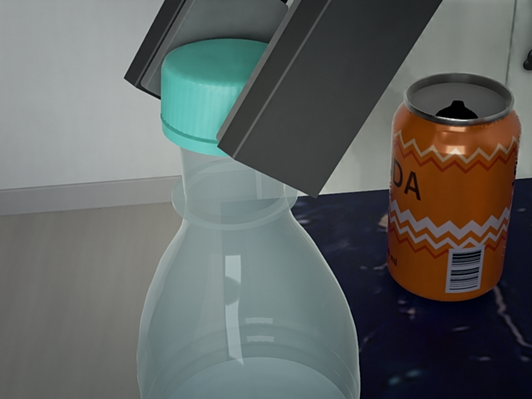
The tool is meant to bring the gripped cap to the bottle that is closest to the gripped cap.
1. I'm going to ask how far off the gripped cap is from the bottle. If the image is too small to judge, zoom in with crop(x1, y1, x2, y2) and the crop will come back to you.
crop(70, 0, 350, 280)
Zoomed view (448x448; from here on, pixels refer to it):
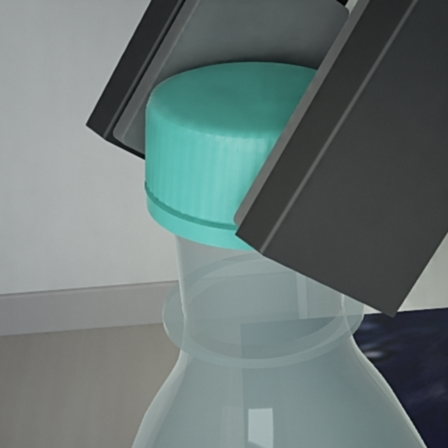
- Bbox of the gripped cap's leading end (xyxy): [146, 157, 367, 250]
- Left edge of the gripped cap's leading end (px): (145, 200)
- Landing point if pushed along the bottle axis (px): (264, 297)
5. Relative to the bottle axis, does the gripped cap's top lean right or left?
Right
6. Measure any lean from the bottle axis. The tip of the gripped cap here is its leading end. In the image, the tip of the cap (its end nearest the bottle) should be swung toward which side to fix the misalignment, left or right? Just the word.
right
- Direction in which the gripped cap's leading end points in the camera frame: [-0.03, 0.87, 0.50]
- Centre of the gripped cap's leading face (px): (256, 200)
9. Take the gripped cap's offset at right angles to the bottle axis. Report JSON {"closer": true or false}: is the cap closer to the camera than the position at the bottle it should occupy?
{"closer": false}
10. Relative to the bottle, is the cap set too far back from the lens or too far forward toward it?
Too far back from the lens, 1 mm.
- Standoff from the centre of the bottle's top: 17 mm
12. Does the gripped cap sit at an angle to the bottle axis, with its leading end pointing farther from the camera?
No
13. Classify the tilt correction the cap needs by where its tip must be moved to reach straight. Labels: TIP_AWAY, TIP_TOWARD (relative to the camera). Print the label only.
TIP_AWAY
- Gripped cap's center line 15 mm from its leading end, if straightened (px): (249, 108)
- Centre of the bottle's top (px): (263, 299)
